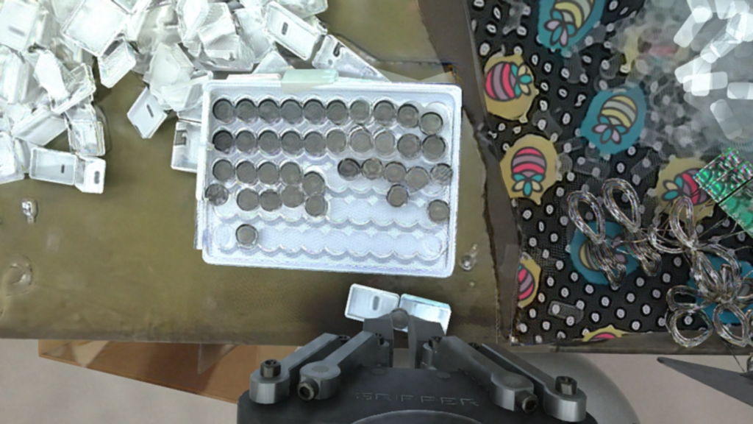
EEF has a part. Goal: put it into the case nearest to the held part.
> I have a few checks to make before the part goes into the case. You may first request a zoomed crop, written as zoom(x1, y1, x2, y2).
zoom(290, 230, 460, 400)
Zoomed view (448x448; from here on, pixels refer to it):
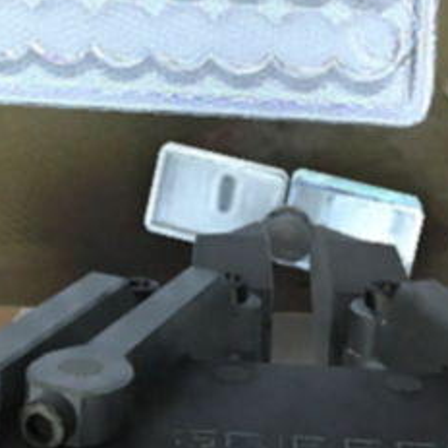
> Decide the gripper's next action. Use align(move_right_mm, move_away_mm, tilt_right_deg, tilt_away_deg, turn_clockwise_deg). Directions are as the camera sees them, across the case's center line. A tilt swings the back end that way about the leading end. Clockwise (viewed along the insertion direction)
align(12.5, 0.9, -5, 0, 0)
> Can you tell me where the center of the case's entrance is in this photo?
(348, 236)
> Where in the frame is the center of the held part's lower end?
(286, 231)
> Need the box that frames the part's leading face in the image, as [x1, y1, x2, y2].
[258, 203, 315, 259]
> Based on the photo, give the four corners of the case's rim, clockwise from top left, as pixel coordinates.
(297, 184), (417, 214), (399, 287), (280, 257)
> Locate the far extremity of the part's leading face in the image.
(284, 259)
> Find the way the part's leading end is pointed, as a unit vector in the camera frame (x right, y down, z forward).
[0.02, -0.08, 1.00]
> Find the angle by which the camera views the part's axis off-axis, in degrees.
19
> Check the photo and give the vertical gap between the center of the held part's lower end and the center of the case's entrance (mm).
4
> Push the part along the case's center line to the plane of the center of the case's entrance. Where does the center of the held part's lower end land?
(287, 225)
